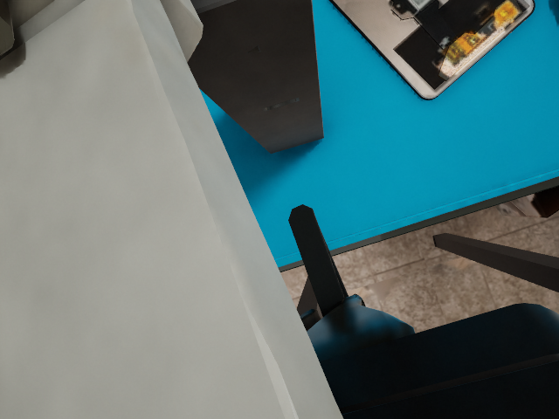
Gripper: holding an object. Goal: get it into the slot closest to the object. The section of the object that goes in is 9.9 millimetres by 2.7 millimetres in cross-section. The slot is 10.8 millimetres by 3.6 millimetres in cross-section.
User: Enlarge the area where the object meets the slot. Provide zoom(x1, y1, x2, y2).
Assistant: zoom(120, 80, 390, 350)
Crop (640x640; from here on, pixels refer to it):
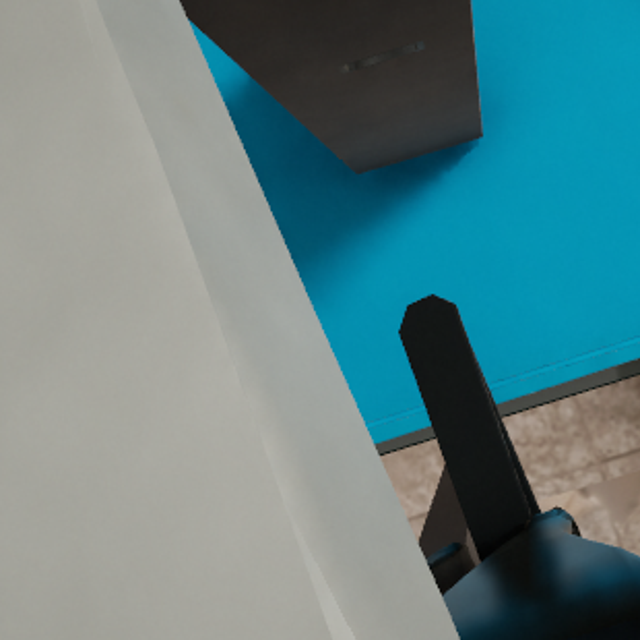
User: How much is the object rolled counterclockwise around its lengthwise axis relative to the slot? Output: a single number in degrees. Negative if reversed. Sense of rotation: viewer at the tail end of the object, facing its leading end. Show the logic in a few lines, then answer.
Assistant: Across its leading end, its midline runs from (402, 306) to (441, 289)
Matched to the slot, that would run from (400, 306) to (442, 289)
So it's rolled about 16° counterclockwise
Answer: +16
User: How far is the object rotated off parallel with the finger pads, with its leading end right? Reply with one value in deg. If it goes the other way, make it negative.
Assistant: 0
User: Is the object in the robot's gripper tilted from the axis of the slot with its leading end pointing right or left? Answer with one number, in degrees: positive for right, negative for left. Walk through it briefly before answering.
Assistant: Leading end at (421, 297)
30 mm back along its center line: (499, 500)
If it were straight, that would be at (477, 503)
The difference has a component of 21.5 px right
At about 7.19 px/mm, that's 21.5 / 7.19 = 3.0 mm
Its tail end leans asin(3.0 / 30) = 6° that way, so its leading end points left
Answer: -6
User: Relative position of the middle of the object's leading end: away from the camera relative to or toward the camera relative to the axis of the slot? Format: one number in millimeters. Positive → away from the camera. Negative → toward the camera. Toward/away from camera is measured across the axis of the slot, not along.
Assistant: +0.1
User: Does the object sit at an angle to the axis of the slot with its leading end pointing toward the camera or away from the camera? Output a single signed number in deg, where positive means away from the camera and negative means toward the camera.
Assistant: +6
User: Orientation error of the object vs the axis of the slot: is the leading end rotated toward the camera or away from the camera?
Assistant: away
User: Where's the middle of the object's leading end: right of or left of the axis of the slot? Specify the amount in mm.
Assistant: 3.4 mm left
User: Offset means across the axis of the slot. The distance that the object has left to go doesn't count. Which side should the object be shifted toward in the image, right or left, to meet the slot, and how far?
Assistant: Right, 3.4 mm
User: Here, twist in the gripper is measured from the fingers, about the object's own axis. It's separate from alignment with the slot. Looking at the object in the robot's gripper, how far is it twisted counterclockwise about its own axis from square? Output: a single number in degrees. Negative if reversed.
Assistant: +6
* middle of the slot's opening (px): (380, 57)
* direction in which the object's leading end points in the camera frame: [-0.35, -0.93, 0.15]
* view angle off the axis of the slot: 73 degrees
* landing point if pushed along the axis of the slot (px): (358, 64)
